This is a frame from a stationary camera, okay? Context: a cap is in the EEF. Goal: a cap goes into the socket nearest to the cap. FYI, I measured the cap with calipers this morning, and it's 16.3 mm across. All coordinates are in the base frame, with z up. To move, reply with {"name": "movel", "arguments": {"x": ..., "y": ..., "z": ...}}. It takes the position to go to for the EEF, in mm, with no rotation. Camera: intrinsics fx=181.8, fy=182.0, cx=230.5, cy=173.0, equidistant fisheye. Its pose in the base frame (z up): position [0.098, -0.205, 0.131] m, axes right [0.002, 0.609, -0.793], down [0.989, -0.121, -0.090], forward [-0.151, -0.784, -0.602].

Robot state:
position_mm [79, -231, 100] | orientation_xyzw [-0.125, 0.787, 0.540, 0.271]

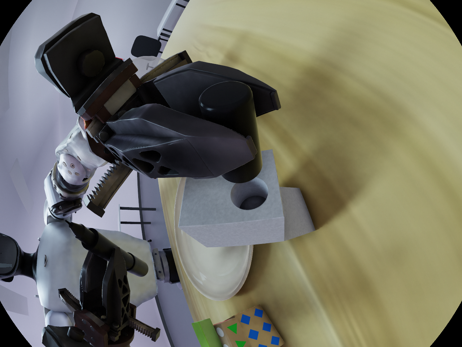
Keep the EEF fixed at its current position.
{"name": "movel", "arguments": {"x": 79, "y": -231, "z": 100}}
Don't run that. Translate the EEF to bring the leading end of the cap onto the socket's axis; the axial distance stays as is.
{"name": "movel", "arguments": {"x": 79, "y": -231, "z": 100}}
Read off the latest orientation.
[-0.125, 0.787, 0.540, 0.271]
